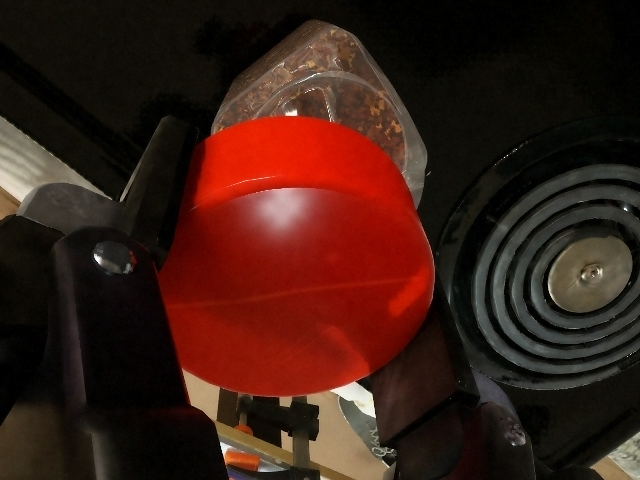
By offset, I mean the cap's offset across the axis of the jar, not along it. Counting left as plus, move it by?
-14.6 mm

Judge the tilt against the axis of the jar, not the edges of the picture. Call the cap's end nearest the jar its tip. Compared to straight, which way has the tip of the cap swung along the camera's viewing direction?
Toward the camera

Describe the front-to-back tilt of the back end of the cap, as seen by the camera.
Leaning away from the camera

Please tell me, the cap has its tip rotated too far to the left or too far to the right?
Too far to the right.
